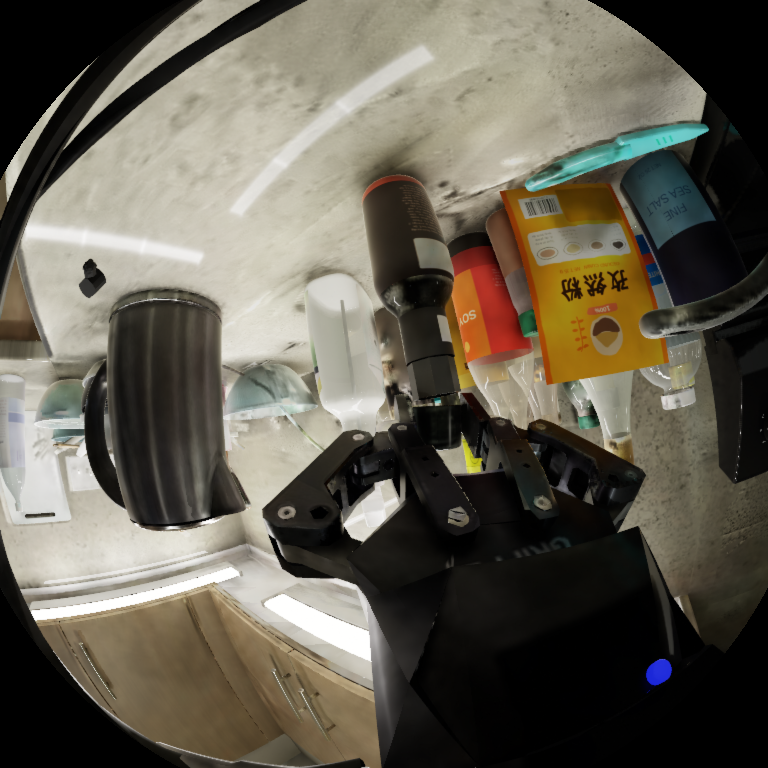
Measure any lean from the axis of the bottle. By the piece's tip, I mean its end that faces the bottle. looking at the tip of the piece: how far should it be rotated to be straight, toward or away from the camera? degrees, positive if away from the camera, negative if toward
+2.8°
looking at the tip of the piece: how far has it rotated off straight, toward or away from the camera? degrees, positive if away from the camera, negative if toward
-2.8°
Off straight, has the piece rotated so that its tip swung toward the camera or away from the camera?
Toward the camera
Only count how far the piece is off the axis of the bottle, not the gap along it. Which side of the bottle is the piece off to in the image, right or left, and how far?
Left, 3.7 mm
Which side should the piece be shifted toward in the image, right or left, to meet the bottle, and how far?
Right, 3.7 mm
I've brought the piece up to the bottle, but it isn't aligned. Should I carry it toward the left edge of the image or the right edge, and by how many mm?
The right edge, 3.7 mm
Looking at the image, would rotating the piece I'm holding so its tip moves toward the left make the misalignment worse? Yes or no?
No
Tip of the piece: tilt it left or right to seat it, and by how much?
Left by 8.2°
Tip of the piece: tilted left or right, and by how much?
Right by 8.2°
